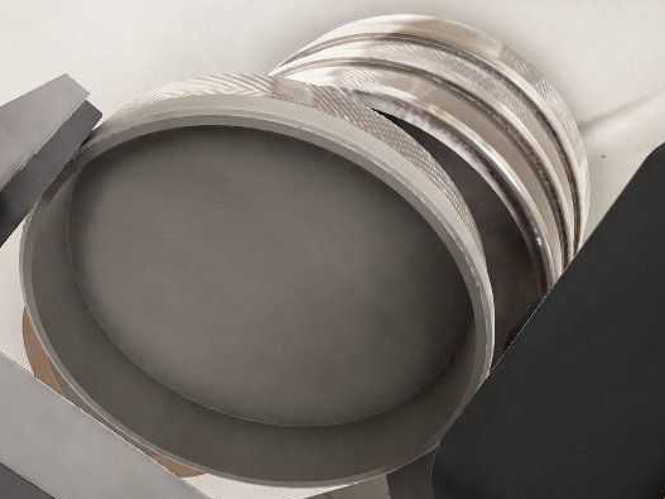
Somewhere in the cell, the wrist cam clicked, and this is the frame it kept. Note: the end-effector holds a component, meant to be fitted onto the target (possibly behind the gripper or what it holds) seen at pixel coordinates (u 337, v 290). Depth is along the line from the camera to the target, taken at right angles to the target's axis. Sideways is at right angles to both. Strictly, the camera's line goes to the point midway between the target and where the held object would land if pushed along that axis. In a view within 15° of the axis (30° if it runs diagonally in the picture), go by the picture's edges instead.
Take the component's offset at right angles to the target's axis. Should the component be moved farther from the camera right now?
Yes
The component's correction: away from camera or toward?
Away from the camera.
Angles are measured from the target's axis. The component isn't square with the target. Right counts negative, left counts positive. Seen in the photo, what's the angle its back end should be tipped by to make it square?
13°
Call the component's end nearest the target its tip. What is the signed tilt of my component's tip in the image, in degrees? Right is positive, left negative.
-13°
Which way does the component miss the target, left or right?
left
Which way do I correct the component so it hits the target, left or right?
right
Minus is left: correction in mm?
10 mm
